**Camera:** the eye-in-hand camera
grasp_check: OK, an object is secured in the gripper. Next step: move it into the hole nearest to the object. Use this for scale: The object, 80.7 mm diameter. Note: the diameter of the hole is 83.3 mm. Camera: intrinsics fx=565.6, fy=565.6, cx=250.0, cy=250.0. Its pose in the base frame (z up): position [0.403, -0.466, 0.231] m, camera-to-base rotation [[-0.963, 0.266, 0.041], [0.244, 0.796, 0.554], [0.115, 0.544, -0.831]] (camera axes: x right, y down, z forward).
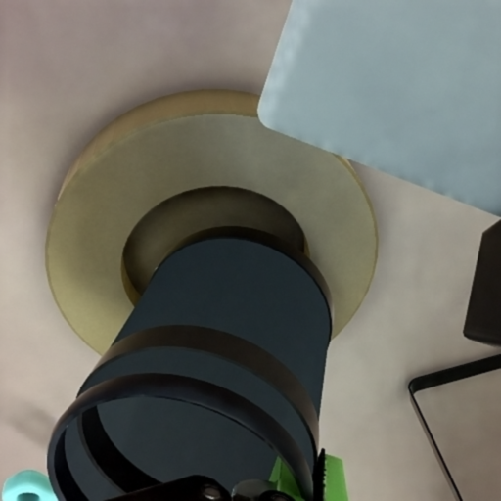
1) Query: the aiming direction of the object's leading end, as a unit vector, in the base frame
[-0.26, 0.15, -0.95]

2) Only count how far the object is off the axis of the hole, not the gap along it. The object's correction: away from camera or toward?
Toward the camera.

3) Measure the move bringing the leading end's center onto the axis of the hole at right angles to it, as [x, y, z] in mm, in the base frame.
[5.9, -13.6, 0.0]

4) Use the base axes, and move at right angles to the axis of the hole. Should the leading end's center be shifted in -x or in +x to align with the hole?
+x

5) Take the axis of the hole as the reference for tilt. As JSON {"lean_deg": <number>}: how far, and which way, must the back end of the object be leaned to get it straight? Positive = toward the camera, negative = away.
{"lean_deg": -6}

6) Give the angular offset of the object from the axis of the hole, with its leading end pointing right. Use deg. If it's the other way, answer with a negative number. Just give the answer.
17

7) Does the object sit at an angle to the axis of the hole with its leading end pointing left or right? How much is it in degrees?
17° right

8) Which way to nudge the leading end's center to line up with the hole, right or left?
Left

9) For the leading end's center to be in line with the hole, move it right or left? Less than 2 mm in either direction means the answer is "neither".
Left

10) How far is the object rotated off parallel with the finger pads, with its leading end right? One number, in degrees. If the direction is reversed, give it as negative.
0

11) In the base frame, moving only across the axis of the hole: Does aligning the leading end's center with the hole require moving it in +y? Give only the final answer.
No

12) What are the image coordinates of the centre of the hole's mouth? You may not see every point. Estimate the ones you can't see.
[217, 270]

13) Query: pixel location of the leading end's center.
[240, 308]

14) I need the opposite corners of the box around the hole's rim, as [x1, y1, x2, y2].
[121, 186, 310, 341]

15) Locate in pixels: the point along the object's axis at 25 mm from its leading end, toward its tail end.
[228, 343]

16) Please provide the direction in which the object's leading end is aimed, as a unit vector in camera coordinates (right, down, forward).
[0.18, -0.47, 0.86]

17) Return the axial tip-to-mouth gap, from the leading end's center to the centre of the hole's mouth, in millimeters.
13

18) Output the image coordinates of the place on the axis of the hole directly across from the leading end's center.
[219, 288]

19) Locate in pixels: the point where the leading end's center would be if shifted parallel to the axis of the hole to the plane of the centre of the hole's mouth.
[238, 290]

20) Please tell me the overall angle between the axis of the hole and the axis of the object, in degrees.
18
